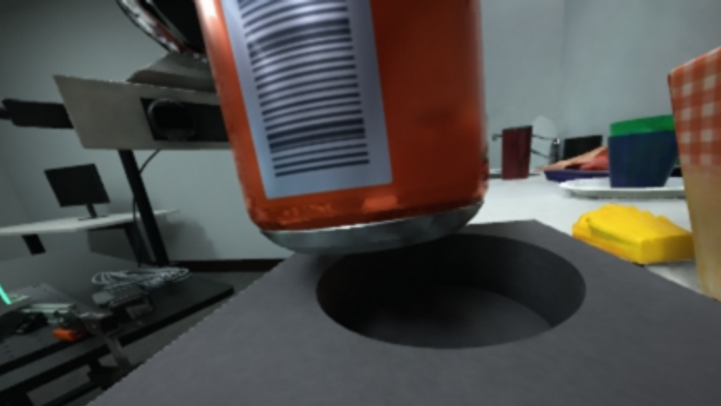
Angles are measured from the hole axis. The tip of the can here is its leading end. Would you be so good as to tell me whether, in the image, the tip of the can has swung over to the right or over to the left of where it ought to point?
It has swung 2° over to the right.
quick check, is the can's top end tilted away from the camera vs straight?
yes
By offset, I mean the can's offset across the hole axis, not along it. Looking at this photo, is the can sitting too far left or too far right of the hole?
It's sitting too far left.
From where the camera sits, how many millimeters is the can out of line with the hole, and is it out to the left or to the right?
17 mm, to the left
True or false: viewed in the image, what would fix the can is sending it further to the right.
True
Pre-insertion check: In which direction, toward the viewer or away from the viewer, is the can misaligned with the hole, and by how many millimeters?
Away from the viewer, 8 mm
